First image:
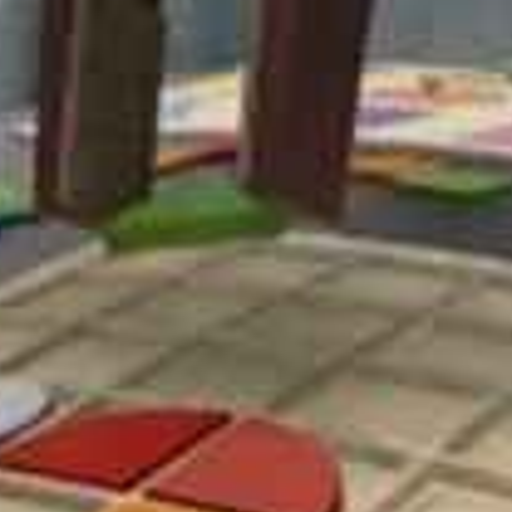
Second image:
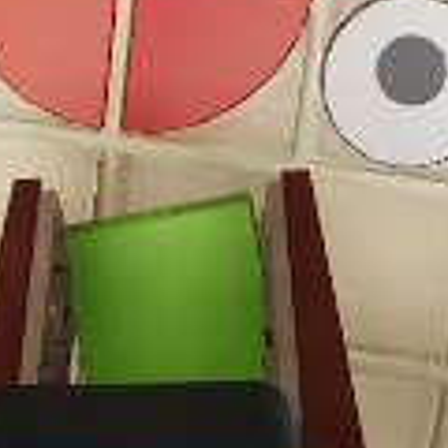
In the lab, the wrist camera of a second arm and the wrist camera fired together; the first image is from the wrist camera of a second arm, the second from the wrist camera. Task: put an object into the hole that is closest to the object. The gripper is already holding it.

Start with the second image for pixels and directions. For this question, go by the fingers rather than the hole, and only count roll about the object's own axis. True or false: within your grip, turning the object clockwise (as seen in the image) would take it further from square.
False

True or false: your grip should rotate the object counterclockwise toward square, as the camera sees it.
False

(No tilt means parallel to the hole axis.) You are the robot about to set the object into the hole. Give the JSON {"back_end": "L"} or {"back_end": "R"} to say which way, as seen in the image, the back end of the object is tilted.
{"back_end": "R"}

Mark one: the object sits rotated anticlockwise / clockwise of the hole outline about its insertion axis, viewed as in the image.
anticlockwise
